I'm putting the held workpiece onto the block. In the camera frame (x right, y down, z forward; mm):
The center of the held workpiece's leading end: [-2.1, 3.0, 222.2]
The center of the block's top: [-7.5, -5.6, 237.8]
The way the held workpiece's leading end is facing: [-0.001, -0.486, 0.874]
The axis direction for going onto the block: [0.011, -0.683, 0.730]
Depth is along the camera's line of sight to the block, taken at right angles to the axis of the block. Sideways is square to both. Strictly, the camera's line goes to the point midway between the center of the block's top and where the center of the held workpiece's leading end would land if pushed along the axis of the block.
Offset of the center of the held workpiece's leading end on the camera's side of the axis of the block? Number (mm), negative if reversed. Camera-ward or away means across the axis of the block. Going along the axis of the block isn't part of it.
4.6
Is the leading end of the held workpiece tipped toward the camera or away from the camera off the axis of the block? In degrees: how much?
Away, 14°
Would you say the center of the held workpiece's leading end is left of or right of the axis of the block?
Right
